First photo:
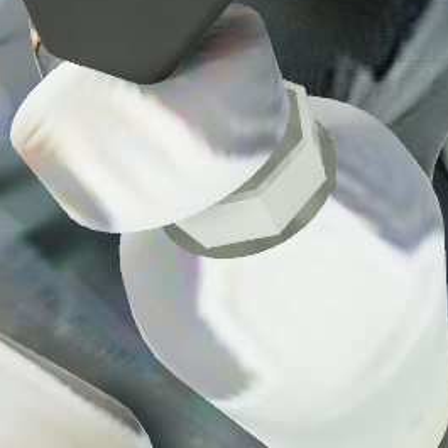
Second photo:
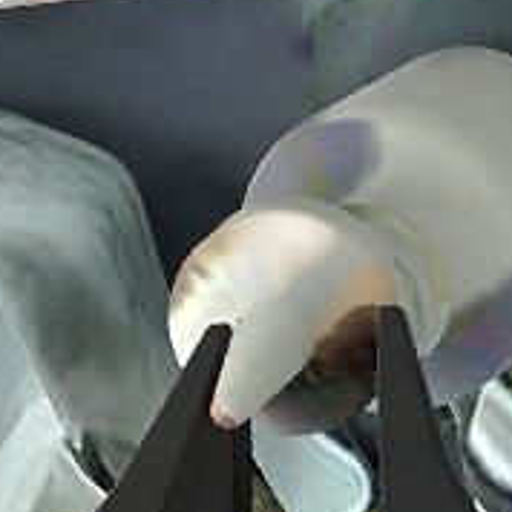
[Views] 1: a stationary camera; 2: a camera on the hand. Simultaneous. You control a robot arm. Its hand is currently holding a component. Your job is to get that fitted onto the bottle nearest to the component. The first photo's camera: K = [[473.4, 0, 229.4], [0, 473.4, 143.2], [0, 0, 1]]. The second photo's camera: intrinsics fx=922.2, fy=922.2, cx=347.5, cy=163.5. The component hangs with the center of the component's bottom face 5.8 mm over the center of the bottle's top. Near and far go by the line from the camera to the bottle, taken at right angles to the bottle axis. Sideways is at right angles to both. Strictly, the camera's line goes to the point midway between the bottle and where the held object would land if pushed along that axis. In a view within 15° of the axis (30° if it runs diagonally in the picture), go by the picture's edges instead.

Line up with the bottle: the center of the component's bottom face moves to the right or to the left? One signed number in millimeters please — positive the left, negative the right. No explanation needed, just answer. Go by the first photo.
-7.1
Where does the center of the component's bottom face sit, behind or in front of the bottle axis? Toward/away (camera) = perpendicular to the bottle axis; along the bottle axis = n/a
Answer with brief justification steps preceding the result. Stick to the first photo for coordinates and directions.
The first photo: leading end at (173, 139), bottle at (221, 132)
The second photo: leading end at (298, 300), bottle at (342, 315)
Let g be the gap along the axis, d the offset away from the first photo's camera, and s the offset to the right in the first photo
s ≈ -7.1 mm
In the first photo it looks 2.4 mm out along the axis: 0.75 g + 0.66 d + 0.04 s = 2.4
In the second photo it looks 2.7 mm out along the axis: 0.49 g - 0.82 d + 0.31 s = 2.7
Solving: g = 5.8 mm, d = -2.5 mm
Answer: in front
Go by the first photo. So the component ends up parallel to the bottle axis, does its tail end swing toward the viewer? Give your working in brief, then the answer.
Leading end at (173, 139)
10 mm back along its center line: (144, 86)
If it were straight, that would be at (143, 91)
The difference has a component of 4.7 px away from the viewer
At about 3.89 px/mm, that's 4.7 / 3.89 = 1.2 mm
Its tail end leans asin(1.2 / 10) = 7° that way, so its leading end points toward the viewer
Answer: yes
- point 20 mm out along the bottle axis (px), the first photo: (171, 34)
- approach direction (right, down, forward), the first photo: [0.33, 0.66, 0.68]
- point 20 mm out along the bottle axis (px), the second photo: (304, 364)
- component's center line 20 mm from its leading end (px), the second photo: (268, 347)
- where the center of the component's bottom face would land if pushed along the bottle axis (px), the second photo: (309, 288)
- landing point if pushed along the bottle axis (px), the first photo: (187, 163)
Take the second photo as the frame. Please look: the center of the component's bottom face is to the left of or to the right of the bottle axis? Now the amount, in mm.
6.2 mm left
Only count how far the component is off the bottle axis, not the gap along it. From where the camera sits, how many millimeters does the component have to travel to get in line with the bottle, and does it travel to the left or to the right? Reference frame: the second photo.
6.2 mm, to the right
